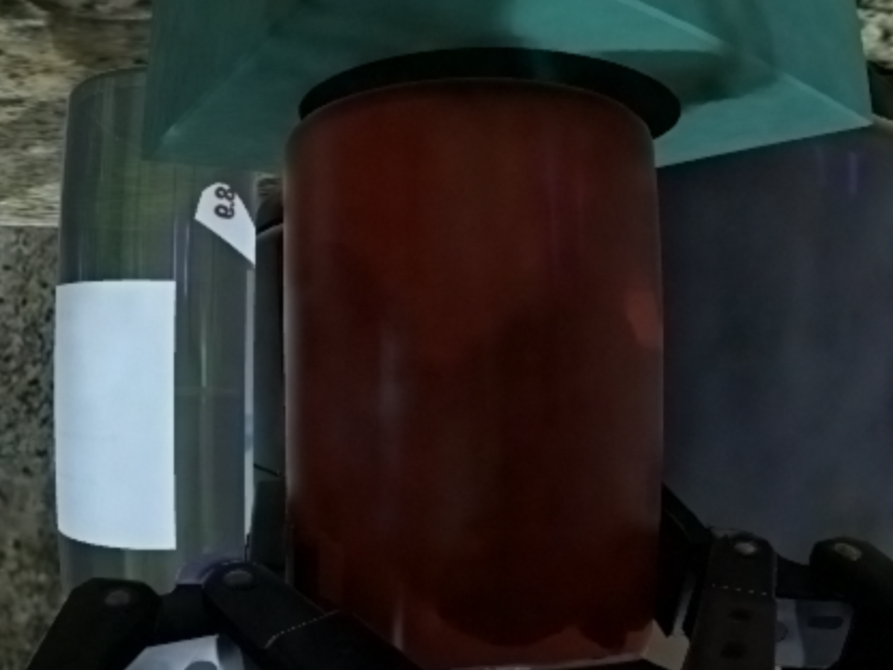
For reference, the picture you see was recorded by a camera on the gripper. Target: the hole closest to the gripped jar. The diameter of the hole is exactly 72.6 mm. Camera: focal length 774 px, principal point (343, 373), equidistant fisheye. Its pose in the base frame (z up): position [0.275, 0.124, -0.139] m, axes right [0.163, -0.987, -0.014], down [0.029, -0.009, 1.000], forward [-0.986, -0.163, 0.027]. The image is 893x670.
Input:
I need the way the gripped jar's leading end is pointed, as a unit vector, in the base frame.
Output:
[-0.01, 0.03, -1.00]

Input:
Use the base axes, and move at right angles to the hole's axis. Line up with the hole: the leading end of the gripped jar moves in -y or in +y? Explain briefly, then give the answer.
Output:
Move right ≈ 4.4 mm, along [0.33, -0.94, 0.00]
Move away from the camera ≈ -4.2 mm, along [-0.94, -0.33, 0.00]
y: 4.4 × -0.94 + -4.2 × -0.33 = -2.8 mm
Answer: -y

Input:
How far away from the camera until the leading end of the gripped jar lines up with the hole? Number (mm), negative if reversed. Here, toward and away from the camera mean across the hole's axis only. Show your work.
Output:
Leading end at (467, 132), hole at (490, 119)
Gap along the axis ≈ 1.5 mm
Pushed straight in, it lands at (467, 125)
Its miss has a component of 6.3 px away from the camera
Scale that way ≈ 1.49 px/mm
Offset = 6.3 / 1.49 = 4.2 mm
Answer: -4.2

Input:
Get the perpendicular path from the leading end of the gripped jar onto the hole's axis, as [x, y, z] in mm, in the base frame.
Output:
[5.4, -2.8, 0.0]

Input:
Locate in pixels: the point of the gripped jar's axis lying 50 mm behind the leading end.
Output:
(474, 388)

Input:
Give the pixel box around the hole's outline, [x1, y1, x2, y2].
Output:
[299, 47, 680, 164]

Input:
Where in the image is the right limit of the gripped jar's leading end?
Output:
(639, 131)

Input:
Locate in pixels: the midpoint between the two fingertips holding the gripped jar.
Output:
(453, 501)

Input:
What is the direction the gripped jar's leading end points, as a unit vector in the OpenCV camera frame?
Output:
[-0.01, -1.00, -0.02]

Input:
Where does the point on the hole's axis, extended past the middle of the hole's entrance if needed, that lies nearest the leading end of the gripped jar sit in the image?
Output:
(490, 126)

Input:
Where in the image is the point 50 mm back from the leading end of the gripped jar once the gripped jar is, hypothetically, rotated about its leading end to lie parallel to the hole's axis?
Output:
(467, 388)
